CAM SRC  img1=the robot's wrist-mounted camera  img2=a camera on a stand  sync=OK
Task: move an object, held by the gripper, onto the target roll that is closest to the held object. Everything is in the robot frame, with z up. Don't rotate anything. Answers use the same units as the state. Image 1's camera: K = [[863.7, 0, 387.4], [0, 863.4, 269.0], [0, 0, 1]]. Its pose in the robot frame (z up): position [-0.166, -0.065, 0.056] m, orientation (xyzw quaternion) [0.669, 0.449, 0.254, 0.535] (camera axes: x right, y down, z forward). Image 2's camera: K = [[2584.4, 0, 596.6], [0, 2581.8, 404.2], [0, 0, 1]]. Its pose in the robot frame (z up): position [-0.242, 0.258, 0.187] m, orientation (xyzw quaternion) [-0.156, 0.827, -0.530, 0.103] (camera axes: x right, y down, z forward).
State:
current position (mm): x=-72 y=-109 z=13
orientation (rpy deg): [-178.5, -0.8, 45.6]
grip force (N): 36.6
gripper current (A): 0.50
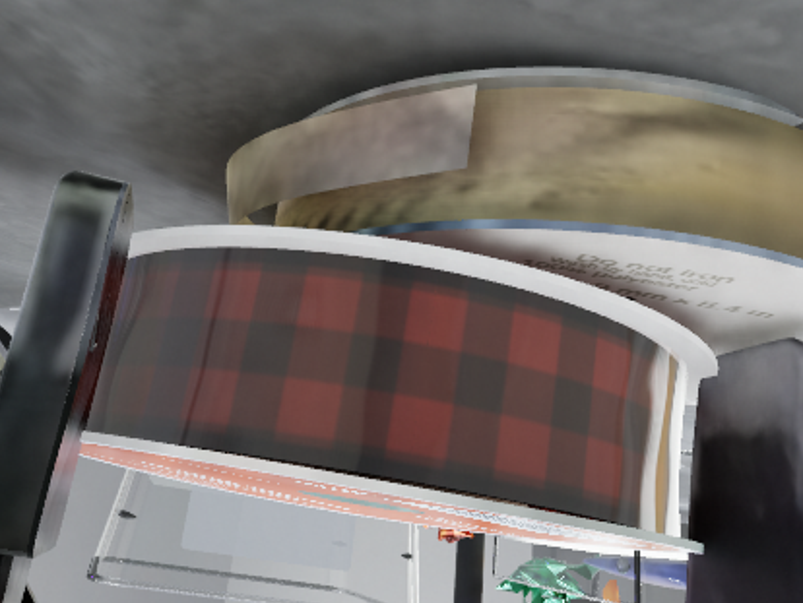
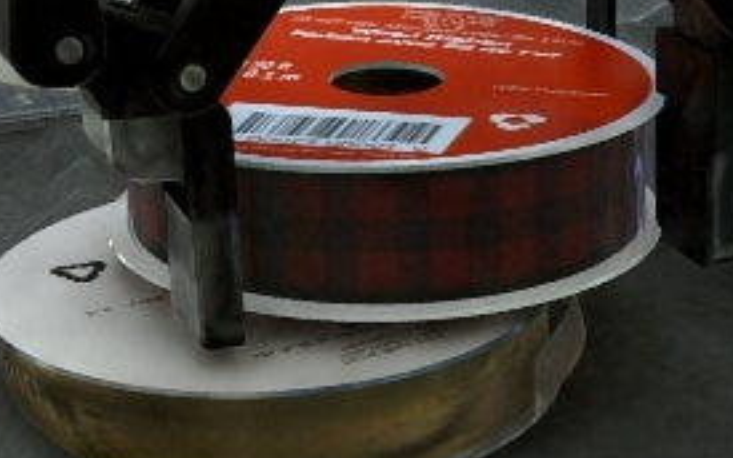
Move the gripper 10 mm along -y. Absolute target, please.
x=-72 y=-119 z=13
